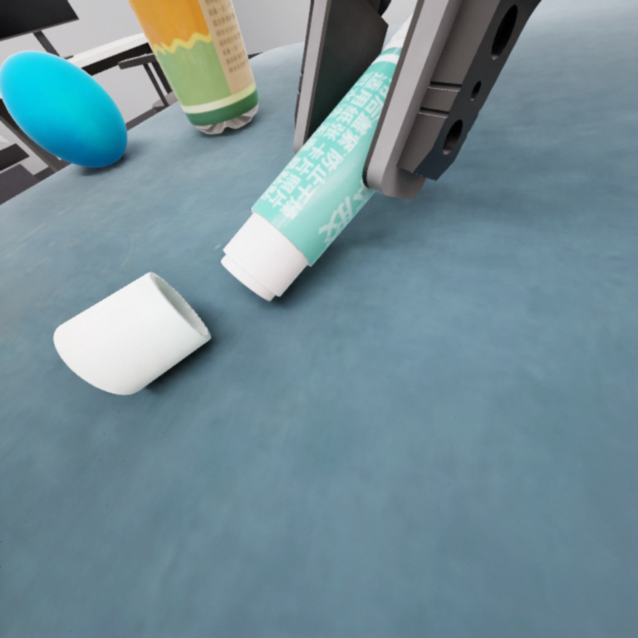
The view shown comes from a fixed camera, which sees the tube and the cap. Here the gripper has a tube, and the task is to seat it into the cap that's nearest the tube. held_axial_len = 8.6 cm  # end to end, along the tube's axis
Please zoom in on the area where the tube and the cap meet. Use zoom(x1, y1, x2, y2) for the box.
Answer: zoom(50, 50, 430, 430)
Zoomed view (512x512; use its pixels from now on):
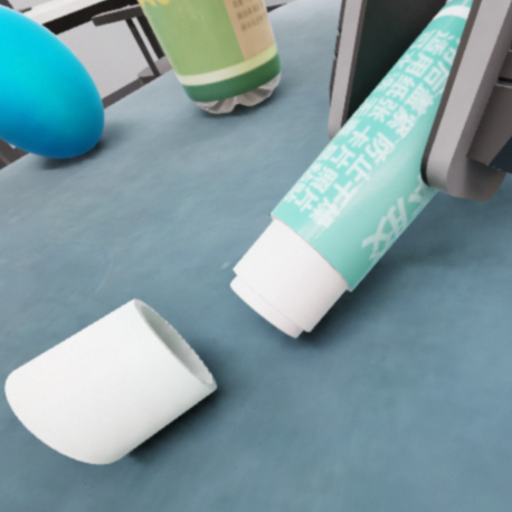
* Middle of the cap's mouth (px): [179, 345]
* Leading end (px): [264, 312]
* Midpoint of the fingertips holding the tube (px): [416, 137]
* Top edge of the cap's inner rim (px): [142, 304]
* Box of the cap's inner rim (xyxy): [140, 305, 212, 383]
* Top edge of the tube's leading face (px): [230, 284]
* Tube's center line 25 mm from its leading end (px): [335, 228]
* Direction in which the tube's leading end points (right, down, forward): [-0.66, 0.75, 0.04]
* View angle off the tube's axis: 83.5°
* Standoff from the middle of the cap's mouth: 19 mm
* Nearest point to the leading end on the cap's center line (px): [252, 297]
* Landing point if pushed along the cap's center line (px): [190, 363]
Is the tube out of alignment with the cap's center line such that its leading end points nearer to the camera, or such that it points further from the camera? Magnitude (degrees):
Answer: 11.6° further
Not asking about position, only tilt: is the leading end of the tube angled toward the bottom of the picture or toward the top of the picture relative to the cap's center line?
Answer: Down
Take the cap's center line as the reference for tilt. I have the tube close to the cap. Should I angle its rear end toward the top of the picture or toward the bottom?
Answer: Bottom
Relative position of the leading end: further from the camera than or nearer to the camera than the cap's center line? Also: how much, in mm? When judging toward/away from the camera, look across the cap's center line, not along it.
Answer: 5 mm nearer
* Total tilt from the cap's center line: 18.8°
